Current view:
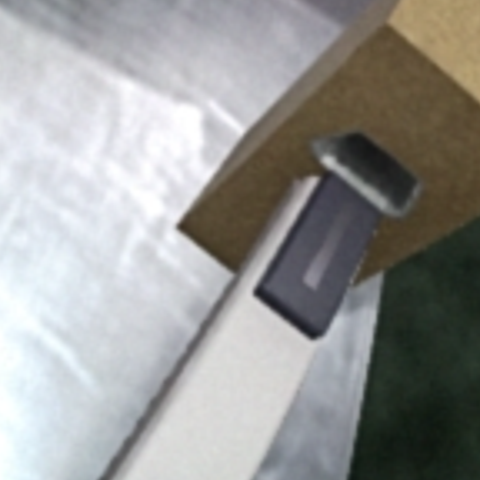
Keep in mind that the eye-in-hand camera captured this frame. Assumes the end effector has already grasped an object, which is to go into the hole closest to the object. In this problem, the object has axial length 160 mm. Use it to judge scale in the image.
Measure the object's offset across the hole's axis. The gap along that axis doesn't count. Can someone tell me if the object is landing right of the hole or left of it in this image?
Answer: It's landing left of it.
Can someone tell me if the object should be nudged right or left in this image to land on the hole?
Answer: It should be nudged right.
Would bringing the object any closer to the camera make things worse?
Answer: No
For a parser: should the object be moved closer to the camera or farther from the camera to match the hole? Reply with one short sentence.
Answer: It should be moved closer to the camera.
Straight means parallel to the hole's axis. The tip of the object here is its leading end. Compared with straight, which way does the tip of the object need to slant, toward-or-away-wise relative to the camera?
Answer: Toward the camera
